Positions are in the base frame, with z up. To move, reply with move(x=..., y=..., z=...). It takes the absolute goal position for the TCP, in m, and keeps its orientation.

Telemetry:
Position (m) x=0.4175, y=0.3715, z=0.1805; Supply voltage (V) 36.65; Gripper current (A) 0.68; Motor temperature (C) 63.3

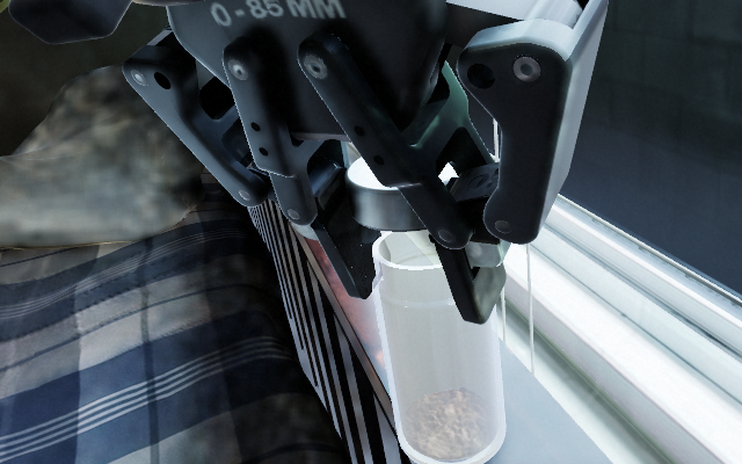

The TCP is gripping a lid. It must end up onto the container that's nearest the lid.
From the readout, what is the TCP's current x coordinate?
0.4175
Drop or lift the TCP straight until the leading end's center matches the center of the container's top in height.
move(x=0.4175, y=0.3715, z=0.1630)
